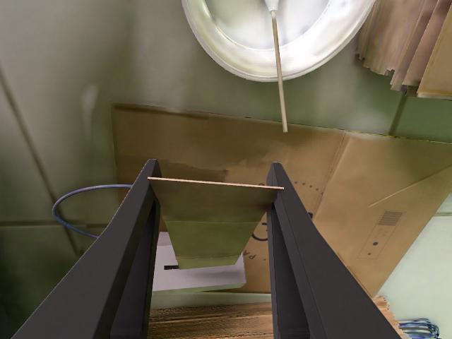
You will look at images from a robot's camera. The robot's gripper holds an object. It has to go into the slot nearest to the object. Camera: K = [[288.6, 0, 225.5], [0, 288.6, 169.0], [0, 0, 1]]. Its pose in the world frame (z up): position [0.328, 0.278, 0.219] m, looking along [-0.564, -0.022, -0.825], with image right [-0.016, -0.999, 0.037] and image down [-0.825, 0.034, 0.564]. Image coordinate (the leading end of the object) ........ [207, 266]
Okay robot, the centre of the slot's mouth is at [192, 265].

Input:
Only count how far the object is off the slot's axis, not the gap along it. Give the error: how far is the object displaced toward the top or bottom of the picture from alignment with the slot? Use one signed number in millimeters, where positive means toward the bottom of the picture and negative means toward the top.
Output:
+4 mm
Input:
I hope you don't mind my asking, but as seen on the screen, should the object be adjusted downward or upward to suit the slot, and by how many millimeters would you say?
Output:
Upward, 4 mm
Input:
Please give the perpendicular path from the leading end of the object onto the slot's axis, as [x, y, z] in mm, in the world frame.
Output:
[3.4, 11.9, -3.1]
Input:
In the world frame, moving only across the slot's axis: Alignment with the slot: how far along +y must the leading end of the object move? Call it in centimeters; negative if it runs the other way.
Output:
1.2
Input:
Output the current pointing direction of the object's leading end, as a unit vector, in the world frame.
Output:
[-0.89, 0.07, -0.46]
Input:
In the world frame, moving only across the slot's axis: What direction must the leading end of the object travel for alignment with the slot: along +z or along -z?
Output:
-z
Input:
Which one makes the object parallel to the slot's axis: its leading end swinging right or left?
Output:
left
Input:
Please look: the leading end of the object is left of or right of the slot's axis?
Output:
right
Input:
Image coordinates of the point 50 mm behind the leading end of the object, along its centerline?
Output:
[209, 253]
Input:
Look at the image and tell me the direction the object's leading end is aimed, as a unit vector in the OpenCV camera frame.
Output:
[-0.07, 0.48, 0.88]
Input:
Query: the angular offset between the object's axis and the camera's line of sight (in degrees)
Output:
10°
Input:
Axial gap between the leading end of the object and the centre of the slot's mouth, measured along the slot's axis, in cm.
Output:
Can't tell exactly when looking along the axis: about 0.9 to 3.6 cm. A side view would help.
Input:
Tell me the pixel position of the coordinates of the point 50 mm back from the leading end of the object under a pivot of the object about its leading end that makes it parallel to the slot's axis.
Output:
[213, 252]
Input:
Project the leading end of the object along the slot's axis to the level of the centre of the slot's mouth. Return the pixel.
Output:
[205, 270]
